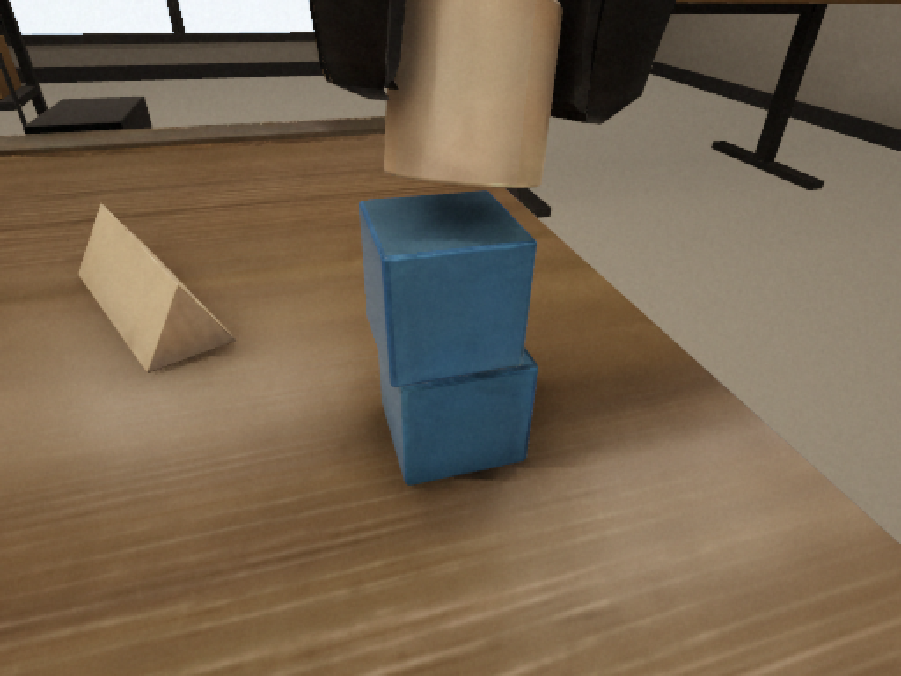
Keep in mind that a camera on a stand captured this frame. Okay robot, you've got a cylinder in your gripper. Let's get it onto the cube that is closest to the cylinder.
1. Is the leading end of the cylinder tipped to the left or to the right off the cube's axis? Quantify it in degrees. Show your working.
Leading end at (462, 178)
20 mm back along its center line: (472, 60)
If it were straight, that would be at (467, 61)
The difference has a component of 6.1 px to the right
At about 5.84 px/mm, that's 6.1 / 5.84 = 1.0 mm
Its top leans asin(1.0 / 20) = 3° that way, so its leading end points to the left
Answer: 3° left
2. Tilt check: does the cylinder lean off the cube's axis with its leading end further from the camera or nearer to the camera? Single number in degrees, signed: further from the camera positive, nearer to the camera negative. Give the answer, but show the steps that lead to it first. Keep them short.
If it were straight, the cylinder would be seen about 71° from end-on
It's seen about 86° from end-on
Its top leans 86 - 71 = 15° further from the camera, so its leading end points nearer to the camera
Answer: -15
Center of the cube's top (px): (442, 219)
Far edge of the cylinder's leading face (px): (460, 173)
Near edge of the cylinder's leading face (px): (465, 186)
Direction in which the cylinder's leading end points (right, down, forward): [-0.08, 0.94, 0.34]
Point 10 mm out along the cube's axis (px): (443, 167)
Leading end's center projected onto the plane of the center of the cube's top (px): (461, 217)
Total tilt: 14°
